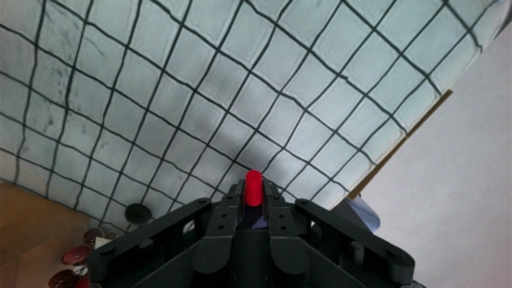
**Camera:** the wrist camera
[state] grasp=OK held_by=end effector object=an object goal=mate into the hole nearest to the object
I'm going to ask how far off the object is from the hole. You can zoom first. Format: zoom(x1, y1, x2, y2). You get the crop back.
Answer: zoom(220, 140, 320, 240)
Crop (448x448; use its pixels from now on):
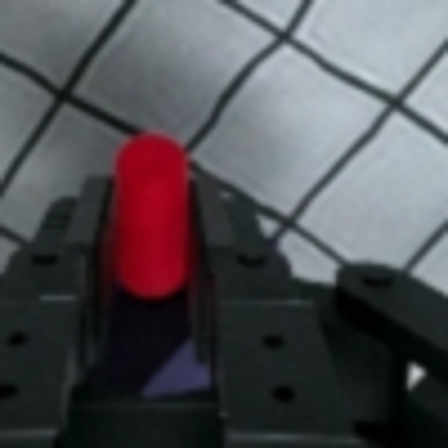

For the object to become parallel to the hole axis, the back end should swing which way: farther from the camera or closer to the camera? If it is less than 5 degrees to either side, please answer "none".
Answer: Farther

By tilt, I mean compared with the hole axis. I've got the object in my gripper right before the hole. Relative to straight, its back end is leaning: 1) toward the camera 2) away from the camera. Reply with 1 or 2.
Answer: 1

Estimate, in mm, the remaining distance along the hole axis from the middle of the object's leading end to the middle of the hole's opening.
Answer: 5.5 mm

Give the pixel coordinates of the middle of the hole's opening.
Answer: (156, 277)

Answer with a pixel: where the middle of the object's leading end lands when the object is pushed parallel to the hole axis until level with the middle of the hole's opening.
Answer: (153, 286)

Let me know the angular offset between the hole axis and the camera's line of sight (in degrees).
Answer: 50

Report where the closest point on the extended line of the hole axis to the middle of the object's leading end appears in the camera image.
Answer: (155, 258)

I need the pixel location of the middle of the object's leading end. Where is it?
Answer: (152, 266)

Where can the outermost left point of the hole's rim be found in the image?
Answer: (116, 280)

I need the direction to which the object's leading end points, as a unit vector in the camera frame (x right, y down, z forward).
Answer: [0.00, 0.82, 0.57]

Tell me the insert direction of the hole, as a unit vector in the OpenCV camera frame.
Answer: [0.03, 0.95, 0.32]

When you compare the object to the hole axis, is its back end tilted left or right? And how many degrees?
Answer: 1 degree right

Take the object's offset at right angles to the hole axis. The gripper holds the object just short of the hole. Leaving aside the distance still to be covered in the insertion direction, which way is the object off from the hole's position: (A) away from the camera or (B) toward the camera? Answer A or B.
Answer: B

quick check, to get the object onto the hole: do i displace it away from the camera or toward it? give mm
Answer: away from the camera, 2.8 mm
